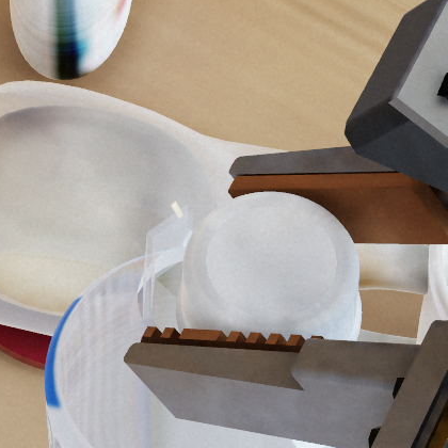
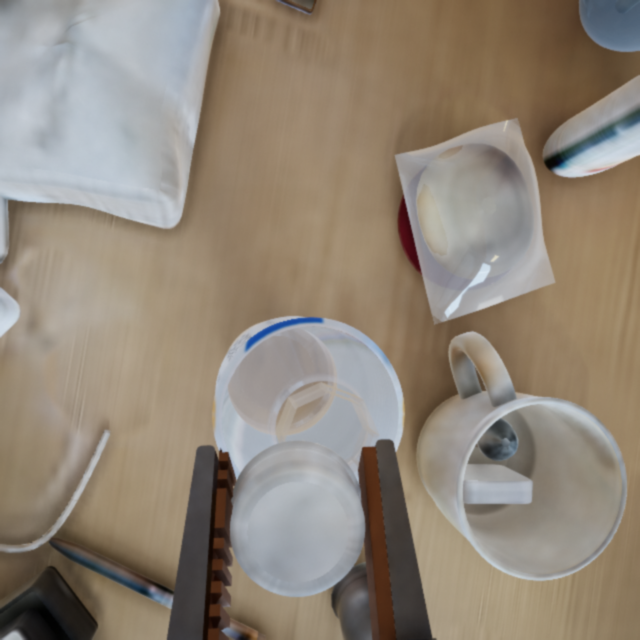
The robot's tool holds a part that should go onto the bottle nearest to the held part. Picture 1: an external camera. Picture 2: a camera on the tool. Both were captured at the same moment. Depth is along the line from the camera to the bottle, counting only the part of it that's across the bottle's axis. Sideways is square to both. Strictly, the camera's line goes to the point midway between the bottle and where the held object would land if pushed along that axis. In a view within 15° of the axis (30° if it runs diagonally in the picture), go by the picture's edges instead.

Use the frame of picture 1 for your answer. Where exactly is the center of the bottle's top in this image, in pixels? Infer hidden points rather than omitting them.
[212, 258]

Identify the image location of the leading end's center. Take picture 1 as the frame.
[268, 313]

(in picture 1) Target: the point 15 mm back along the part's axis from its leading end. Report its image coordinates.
[270, 267]

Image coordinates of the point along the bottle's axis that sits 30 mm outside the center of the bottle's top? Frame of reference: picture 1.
[218, 149]

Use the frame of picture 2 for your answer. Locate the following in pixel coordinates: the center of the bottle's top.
[329, 438]

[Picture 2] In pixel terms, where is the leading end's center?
[296, 505]

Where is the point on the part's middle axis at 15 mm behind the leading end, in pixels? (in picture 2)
[298, 528]

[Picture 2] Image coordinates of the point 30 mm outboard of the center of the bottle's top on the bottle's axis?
[353, 468]

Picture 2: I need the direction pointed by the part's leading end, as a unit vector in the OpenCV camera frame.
[-0.06, 0.00, 1.00]

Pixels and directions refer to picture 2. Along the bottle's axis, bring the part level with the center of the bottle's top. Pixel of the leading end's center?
[295, 499]

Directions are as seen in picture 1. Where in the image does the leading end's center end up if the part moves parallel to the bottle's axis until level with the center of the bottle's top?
[266, 328]

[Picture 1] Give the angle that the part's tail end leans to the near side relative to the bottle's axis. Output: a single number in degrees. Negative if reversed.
5

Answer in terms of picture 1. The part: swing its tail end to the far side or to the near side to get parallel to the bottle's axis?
Far side

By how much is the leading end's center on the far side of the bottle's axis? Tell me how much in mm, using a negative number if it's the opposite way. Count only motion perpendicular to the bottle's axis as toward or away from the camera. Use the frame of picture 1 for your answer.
-13.3

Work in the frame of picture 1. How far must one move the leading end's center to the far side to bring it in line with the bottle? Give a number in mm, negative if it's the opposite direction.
13.3

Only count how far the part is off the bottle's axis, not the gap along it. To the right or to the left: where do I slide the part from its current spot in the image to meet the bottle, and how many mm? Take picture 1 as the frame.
To the left, 10.0 mm

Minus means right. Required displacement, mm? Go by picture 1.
10.0 mm

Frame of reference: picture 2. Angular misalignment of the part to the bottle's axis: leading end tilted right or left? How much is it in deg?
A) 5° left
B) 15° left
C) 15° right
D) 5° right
D

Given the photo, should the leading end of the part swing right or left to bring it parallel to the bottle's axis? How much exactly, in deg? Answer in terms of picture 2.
Left, 5°

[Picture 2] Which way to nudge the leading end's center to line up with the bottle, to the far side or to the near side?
Near side

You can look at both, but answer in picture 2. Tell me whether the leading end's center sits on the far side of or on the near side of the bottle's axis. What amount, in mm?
Far side, 9.0 mm
